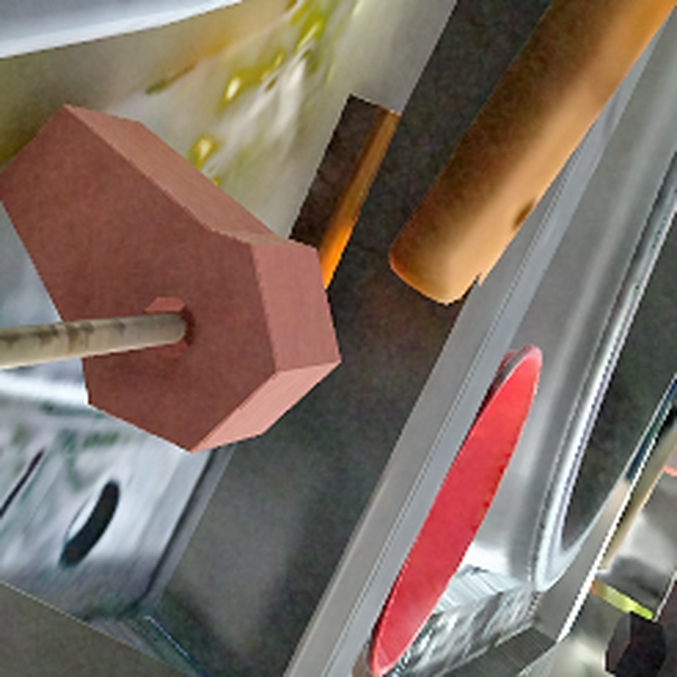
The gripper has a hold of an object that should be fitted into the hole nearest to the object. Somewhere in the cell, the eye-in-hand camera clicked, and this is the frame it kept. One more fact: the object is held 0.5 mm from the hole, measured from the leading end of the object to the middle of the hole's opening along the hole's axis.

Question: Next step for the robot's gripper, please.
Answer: It's lined up and straight, so push it straight in.
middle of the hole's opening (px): [167, 327]
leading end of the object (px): [175, 327]
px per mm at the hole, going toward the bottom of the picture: 6.4
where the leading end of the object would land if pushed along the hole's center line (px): [176, 327]
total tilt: 1°
